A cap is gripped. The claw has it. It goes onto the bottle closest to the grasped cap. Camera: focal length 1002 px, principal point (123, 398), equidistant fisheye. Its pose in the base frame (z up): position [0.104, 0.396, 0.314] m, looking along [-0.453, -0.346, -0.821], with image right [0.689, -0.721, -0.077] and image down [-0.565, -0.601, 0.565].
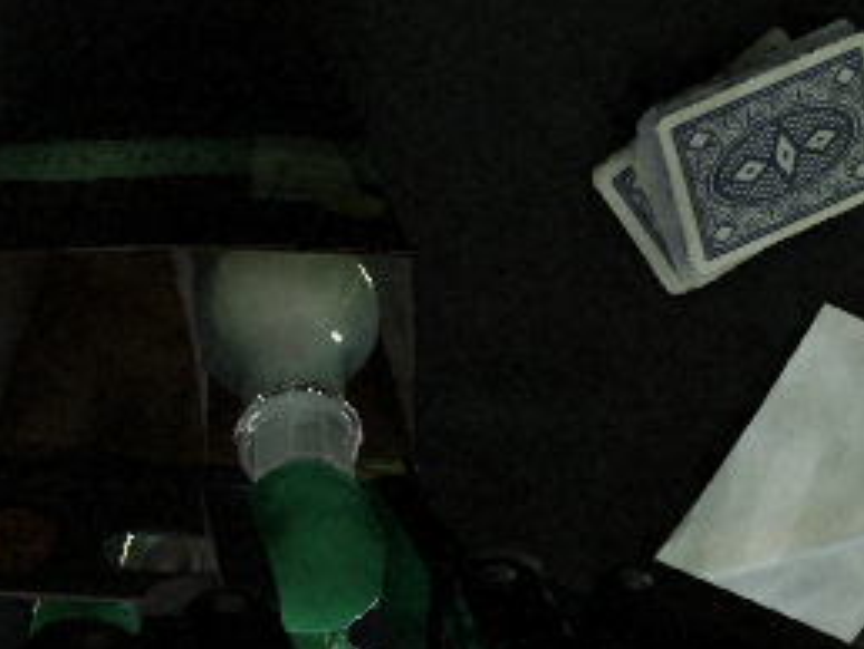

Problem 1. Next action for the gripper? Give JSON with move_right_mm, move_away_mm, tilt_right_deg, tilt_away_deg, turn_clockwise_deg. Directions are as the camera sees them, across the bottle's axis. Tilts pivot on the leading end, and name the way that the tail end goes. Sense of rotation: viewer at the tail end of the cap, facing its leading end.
{"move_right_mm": 0.9, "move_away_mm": 4.0, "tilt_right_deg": -7, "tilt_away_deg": 8, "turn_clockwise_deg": 0}
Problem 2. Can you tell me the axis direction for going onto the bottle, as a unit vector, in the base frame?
[0.00, 0.00, -1.00]
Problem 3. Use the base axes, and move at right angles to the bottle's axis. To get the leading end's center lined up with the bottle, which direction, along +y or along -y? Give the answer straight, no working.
-y
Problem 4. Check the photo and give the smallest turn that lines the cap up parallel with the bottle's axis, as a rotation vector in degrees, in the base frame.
[2, -10, 0]
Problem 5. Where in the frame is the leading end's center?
(301, 520)
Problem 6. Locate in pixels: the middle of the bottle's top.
(303, 492)
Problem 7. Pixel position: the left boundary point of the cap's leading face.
(233, 531)
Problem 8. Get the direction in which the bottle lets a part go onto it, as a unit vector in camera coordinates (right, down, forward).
[0.08, -0.57, 0.82]
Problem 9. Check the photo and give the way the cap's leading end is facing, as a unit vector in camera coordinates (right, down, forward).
[-0.03, -0.43, 0.90]
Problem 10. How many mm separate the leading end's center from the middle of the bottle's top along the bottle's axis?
12.6 mm
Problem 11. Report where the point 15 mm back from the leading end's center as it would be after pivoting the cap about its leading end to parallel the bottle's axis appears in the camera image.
(306, 578)
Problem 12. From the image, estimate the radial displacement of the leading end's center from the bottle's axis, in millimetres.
4.1 mm
